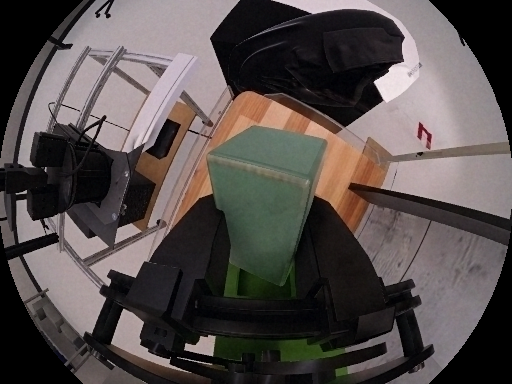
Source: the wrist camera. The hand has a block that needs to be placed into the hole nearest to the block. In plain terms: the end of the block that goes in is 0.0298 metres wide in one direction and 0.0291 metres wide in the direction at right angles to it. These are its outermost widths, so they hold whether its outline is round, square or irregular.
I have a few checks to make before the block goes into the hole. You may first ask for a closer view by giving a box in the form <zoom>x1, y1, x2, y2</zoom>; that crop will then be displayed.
<zoom>180, 60, 460, 340</zoom>
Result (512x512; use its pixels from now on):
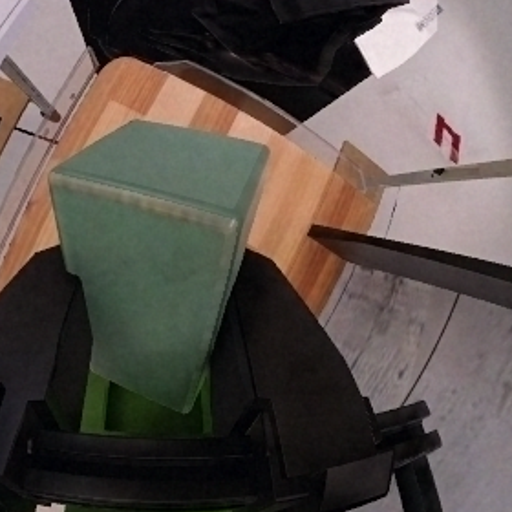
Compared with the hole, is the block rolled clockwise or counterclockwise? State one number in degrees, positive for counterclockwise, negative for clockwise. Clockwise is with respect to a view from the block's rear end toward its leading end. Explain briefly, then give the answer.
Across its leading end, its midline runs from (115, 336) to (207, 374)
Matched to the hole, that would run from (108, 353) to (210, 355)
So it's rolled about 25° clockwise
Answer: -25
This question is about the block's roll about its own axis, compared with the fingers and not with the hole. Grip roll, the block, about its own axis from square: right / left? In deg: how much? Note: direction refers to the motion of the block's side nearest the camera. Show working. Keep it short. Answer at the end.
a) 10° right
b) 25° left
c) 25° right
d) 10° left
Across its leading end, its midline runs from (115, 336) to (207, 374)
Square in the fingers, that would run from (108, 353) to (210, 355)
So it's rolled about 25° left
Answer: b
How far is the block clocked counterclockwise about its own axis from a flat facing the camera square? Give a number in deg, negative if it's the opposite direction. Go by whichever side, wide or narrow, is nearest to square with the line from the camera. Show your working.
Across its leading end, its midline runs from (115, 336) to (207, 374)
Square to the camera, that would run from (108, 351) to (210, 358)
So it's rolled about 21° clockwise
Answer: -21
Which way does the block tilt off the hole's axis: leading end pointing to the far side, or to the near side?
Far side
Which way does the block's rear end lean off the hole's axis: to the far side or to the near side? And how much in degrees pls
3° to the near side
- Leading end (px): (159, 355)
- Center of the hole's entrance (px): (156, 387)
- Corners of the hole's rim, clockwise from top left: (110, 345), (203, 347), (211, 432), (100, 430)
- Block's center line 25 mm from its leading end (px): (163, 300)
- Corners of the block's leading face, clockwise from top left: (137, 304), (223, 336), (187, 417), (89, 372)
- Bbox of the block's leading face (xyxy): [89, 304, 223, 417]
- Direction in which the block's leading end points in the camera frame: [0.01, 0.78, 0.63]
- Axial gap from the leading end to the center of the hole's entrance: 19.4 mm
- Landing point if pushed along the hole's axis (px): (155, 386)
